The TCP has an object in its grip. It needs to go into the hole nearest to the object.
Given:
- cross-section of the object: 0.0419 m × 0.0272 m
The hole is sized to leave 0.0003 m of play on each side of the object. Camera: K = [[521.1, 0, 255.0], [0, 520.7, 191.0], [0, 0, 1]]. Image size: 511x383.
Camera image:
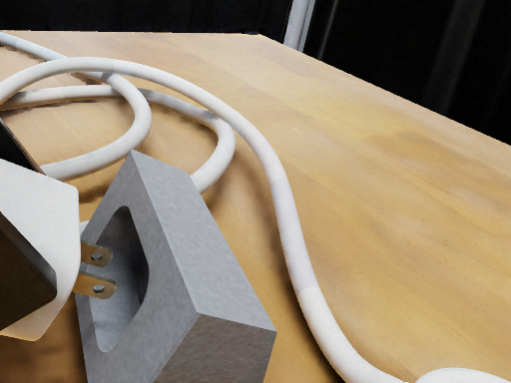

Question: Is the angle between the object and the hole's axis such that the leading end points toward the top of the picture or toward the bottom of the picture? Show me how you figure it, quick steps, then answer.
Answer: Leading end at [112, 275]
10 mm back along its center line: [78, 265]
If it were straight, that would be at [78, 266]
The difference has a component of 1.2 px toward the top of the picture
At about 3.83 px/mm, that's 1.2 / 3.83 = 0.3 mm
Its rear end leans asin(0.3 / 10) = 2° that way, so its leading end points toward the bottom of the picture
=> Down
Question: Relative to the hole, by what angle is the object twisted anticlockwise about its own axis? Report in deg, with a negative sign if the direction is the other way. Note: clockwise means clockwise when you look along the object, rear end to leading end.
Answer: -6
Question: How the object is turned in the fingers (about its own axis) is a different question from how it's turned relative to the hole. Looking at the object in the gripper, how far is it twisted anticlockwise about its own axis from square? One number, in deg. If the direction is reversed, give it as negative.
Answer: -8
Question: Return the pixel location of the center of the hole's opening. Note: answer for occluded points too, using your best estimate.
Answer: [114, 273]
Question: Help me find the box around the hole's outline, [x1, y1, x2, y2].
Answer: [86, 205, 148, 351]
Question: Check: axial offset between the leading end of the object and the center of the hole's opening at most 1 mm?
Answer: Yes
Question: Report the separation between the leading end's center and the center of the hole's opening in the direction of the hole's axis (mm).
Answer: 0.4 mm
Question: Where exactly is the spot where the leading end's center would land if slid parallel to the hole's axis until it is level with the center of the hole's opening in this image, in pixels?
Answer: [113, 275]
